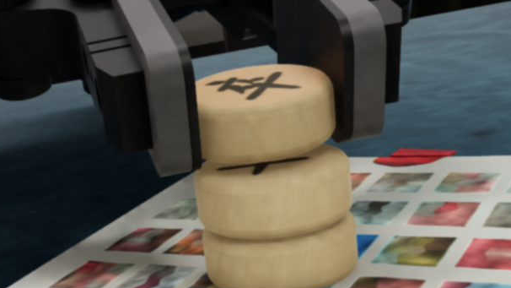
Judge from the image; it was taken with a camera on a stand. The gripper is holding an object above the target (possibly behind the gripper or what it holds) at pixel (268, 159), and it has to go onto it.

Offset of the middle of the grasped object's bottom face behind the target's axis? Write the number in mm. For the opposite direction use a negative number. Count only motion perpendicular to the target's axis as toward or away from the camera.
3.7
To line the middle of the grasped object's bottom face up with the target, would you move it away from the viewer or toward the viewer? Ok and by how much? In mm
Toward, 3.7 mm
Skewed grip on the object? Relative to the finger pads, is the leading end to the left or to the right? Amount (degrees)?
0.0°
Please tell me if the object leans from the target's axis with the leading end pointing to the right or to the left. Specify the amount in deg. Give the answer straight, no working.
Left, 0.8°
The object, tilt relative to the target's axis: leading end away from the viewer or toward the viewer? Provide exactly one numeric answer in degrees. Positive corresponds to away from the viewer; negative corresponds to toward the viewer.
5.6
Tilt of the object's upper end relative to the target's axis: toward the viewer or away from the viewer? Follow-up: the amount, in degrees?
Toward, 5.6°
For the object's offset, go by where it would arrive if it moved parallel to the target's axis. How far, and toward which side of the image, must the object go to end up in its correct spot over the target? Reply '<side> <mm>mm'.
right 1.2mm
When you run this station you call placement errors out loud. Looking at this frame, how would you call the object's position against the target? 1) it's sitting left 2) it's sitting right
1
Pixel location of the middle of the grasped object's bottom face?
(258, 139)
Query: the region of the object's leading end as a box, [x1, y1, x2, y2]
[184, 115, 336, 166]
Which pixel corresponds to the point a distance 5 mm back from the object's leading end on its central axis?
(256, 111)
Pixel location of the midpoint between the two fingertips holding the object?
(257, 86)
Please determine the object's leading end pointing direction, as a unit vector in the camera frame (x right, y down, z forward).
[0.17, 0.91, 0.38]
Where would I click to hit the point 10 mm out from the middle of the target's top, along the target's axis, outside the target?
(262, 100)
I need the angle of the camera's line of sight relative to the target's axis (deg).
75.2°
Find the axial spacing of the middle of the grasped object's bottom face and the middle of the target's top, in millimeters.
2.7 mm
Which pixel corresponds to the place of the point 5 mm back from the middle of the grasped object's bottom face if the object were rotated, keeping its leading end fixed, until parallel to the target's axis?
(255, 110)
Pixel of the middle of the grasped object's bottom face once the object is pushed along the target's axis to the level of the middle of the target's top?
(260, 154)
